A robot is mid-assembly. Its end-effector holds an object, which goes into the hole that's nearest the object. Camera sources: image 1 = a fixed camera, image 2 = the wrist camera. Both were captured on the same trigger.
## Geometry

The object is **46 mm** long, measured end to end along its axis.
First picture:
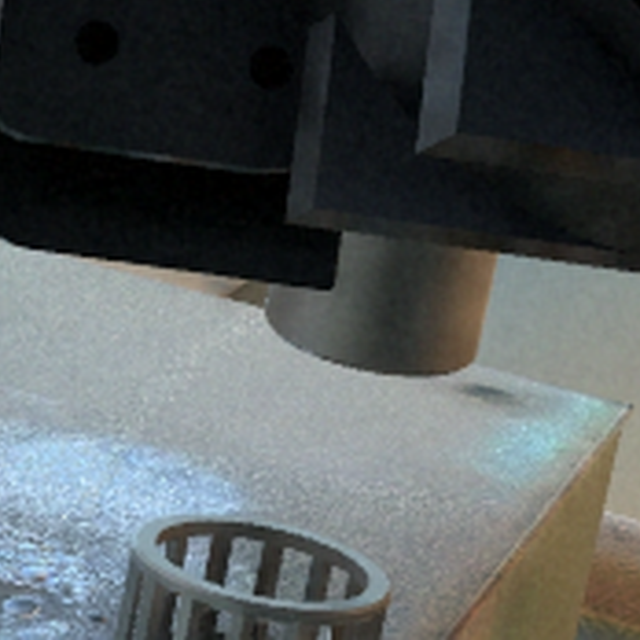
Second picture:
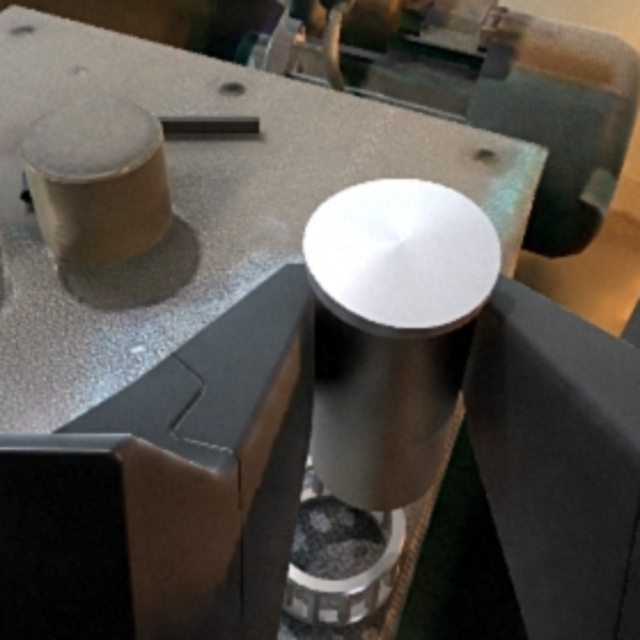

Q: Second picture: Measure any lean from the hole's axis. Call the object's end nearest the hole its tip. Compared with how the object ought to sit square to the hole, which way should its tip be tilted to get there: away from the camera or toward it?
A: Toward it

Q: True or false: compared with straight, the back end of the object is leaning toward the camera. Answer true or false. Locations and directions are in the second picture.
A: true

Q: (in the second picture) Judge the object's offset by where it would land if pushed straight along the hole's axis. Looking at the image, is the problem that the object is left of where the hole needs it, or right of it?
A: It's right of it.
